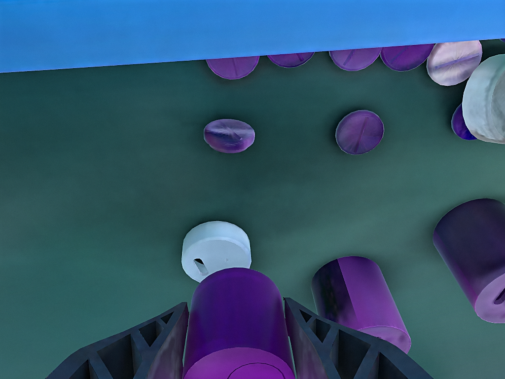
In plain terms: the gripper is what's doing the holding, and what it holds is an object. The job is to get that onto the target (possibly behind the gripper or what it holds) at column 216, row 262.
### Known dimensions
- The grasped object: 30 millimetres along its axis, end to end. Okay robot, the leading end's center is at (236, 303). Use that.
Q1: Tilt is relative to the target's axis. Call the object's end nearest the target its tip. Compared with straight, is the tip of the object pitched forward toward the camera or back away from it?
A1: The tip is pitched back away from the camera.
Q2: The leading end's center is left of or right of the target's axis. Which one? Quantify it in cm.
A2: Right, 0.58 cm
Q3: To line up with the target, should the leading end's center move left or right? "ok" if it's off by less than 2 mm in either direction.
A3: Left
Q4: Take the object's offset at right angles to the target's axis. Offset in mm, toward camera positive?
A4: -2.4 mm
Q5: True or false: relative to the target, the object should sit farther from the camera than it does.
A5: False
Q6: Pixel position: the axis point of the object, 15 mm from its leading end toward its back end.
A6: (237, 341)
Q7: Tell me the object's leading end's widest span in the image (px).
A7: 90 px
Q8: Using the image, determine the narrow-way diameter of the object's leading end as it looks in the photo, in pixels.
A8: 70 px
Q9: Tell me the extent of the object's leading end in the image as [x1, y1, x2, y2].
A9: [191, 266, 281, 337]
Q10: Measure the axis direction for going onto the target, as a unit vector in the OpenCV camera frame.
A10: [-0.08, -0.59, 0.80]
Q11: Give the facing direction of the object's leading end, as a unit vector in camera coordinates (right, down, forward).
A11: [-0.05, -0.43, 0.90]
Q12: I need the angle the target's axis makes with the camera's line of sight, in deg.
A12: 46 degrees
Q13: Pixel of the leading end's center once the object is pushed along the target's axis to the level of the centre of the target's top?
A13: (234, 267)
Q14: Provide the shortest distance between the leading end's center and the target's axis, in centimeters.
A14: 0.63 cm
